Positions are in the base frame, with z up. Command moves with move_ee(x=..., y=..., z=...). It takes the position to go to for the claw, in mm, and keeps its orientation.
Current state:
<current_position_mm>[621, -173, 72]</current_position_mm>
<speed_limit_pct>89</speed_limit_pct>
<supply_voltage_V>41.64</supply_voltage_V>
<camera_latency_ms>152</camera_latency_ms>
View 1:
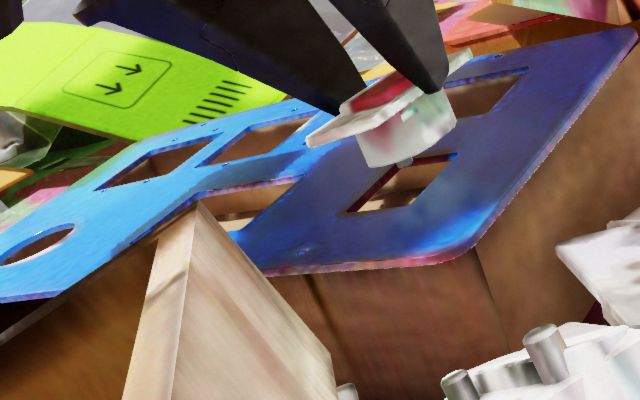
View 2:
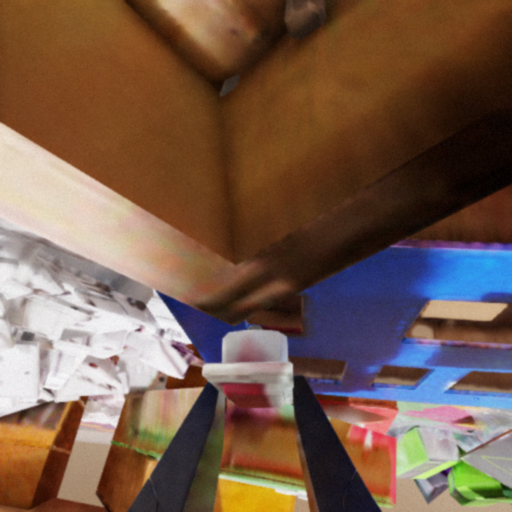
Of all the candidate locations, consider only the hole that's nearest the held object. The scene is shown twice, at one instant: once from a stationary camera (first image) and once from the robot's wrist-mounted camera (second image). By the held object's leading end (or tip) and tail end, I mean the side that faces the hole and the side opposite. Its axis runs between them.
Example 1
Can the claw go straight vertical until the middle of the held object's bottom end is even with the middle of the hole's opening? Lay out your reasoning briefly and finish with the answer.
Now at [621, -173, 72]
Move by [0, 0, -6]
x: 621 + 0 = 621
y: -173 + 0 = -173
z: 72 - 6 = 66
Answer: move_ee(x=621, y=-173, z=66)
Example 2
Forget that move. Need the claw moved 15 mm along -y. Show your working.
Now at [621, -173, 72]
Move by [0, -15, 0]
x: 621 + 0 = 621
y: -173 - 15 = -188
z: 72 + 0 = 72
Answer: move_ee(x=621, y=-188, z=72)
